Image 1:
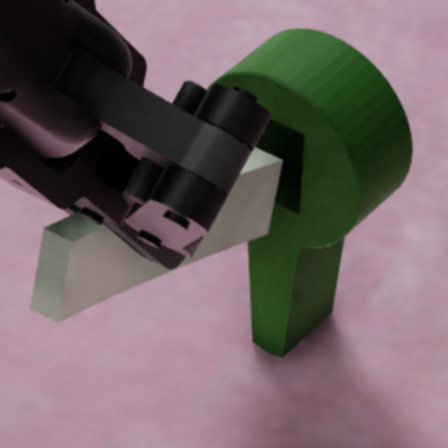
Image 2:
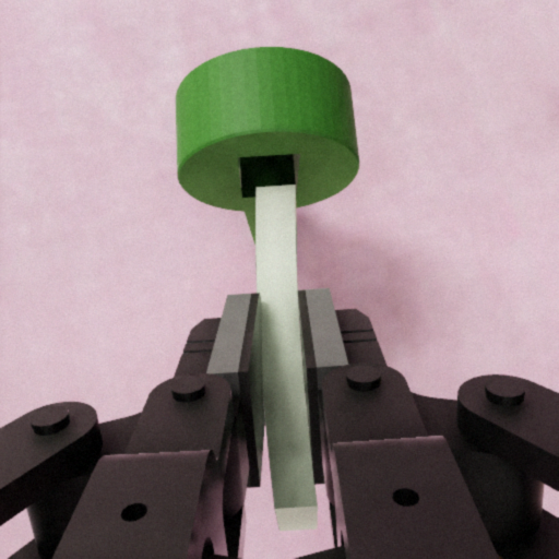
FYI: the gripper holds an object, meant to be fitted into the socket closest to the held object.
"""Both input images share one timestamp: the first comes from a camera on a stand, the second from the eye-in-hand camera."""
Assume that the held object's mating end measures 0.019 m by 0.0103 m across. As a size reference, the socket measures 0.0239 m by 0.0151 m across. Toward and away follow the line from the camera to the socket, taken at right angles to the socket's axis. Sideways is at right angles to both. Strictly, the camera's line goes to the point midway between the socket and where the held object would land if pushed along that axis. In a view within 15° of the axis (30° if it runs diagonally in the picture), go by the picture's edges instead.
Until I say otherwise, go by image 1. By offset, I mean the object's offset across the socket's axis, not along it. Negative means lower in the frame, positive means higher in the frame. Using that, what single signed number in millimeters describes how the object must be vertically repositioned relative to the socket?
+2.2 mm

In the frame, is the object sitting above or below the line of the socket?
Below

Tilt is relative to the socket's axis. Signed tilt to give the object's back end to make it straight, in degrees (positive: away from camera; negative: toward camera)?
+14°

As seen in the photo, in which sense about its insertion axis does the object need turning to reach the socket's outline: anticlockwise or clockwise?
clockwise

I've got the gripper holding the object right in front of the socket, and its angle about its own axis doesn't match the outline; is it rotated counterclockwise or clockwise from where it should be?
It's rotated 2° counterclockwise from where it should be.

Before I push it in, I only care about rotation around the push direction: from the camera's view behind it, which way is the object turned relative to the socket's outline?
Counterclockwise

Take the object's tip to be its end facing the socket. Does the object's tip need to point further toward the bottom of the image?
No

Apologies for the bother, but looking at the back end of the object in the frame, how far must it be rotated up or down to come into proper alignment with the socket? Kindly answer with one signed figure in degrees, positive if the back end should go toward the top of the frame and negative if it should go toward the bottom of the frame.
-11°

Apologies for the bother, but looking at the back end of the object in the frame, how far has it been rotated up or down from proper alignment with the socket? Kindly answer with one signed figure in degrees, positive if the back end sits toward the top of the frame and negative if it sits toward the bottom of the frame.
+11°
